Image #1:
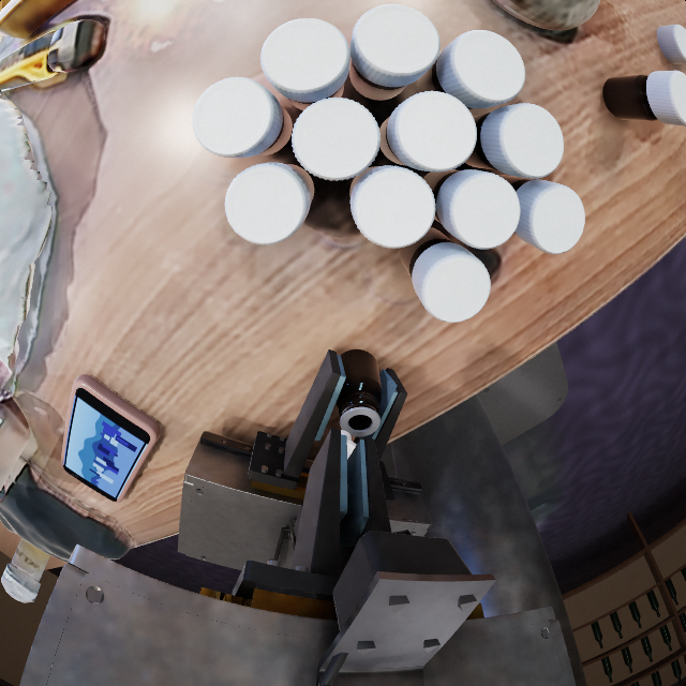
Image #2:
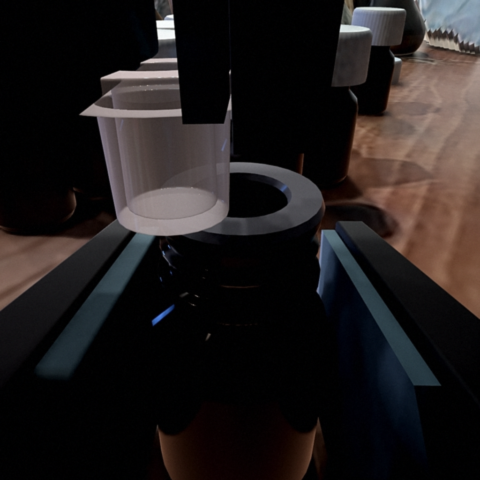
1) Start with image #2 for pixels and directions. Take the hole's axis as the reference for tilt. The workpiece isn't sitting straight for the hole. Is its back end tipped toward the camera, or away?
Away
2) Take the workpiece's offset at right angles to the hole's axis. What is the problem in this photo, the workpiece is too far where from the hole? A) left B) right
A
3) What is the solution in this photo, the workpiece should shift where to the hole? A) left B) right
B
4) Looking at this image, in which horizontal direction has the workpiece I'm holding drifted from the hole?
To the left.
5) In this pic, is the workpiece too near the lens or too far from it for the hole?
Too near
